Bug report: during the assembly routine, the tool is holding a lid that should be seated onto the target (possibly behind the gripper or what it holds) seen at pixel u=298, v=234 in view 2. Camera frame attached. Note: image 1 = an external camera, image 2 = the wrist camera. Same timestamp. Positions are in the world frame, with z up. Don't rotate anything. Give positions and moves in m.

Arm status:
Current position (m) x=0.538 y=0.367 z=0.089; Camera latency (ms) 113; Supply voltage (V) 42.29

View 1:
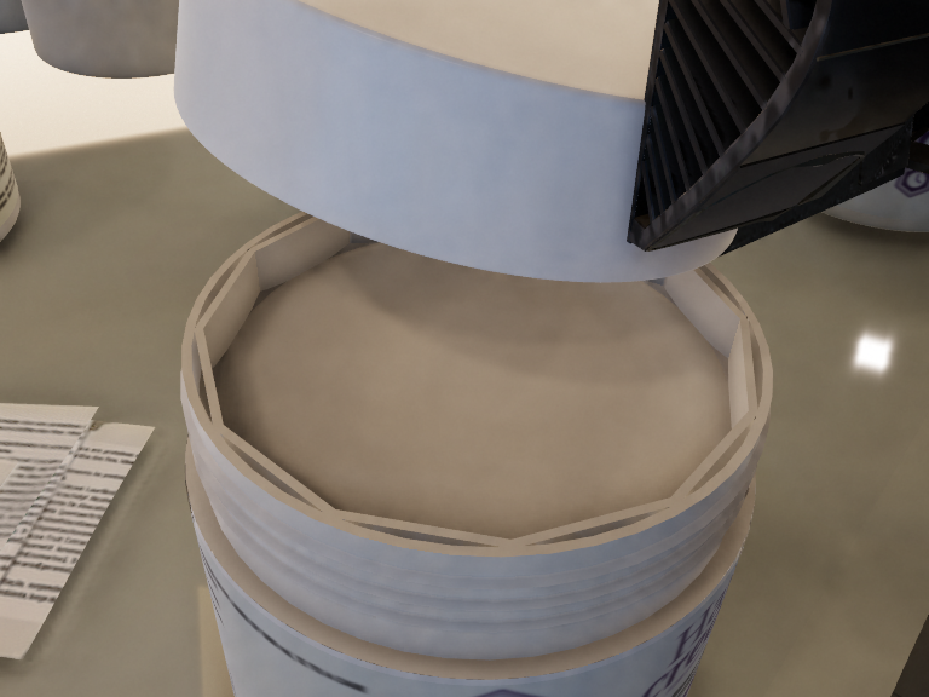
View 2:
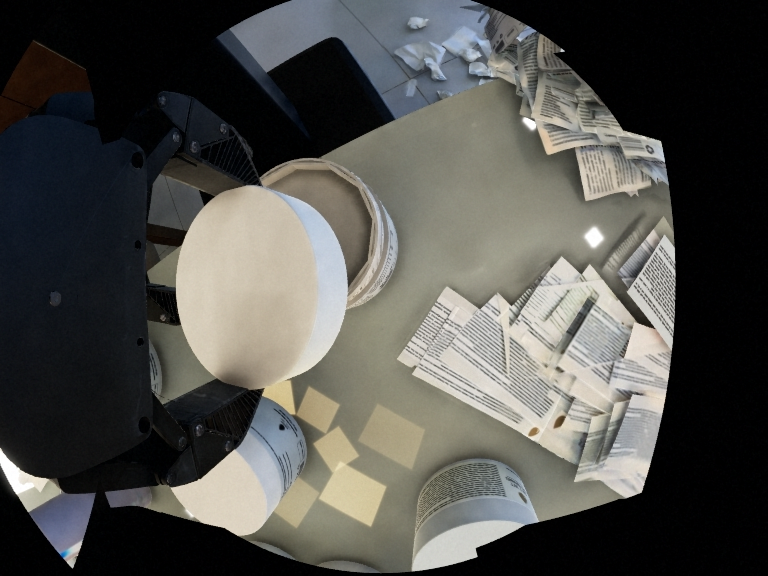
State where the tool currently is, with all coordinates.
x=0.538 y=0.367 z=0.089
